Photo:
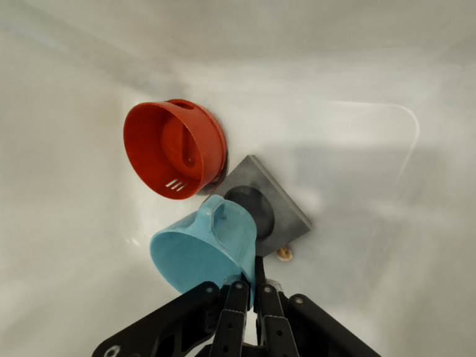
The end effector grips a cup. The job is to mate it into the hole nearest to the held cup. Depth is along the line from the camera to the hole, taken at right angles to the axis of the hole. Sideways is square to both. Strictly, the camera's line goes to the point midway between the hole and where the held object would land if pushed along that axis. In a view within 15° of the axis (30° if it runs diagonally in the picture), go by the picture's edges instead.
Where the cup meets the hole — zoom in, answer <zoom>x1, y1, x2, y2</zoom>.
<zoom>160, 160, 300, 300</zoom>
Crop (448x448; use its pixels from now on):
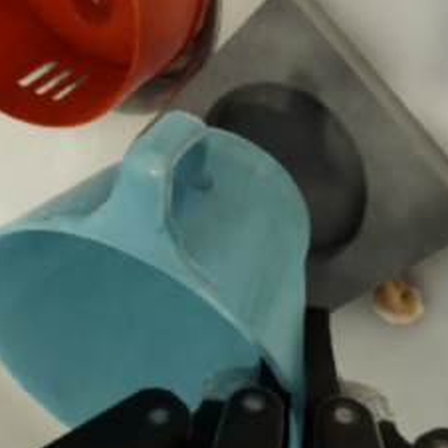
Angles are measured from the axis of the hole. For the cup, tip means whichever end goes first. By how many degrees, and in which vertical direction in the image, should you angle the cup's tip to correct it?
19° down
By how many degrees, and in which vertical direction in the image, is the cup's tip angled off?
19° up
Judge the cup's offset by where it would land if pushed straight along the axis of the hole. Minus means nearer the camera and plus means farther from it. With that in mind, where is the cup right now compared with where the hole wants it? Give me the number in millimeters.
+11.6 mm
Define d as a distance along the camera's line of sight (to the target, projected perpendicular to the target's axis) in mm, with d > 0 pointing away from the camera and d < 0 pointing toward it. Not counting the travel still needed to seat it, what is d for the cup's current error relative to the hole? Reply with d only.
11.6
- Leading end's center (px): [219, 201]
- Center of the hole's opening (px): [272, 176]
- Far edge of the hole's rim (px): [211, 218]
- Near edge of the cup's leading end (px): [281, 162]
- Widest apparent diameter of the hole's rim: 197 px
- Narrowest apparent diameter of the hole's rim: 160 px
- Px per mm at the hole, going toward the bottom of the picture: 2.7
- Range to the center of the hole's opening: 20.4 cm
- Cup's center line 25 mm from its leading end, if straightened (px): [177, 230]
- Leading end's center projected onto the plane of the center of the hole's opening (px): [247, 183]
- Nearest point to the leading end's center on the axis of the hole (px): [246, 195]
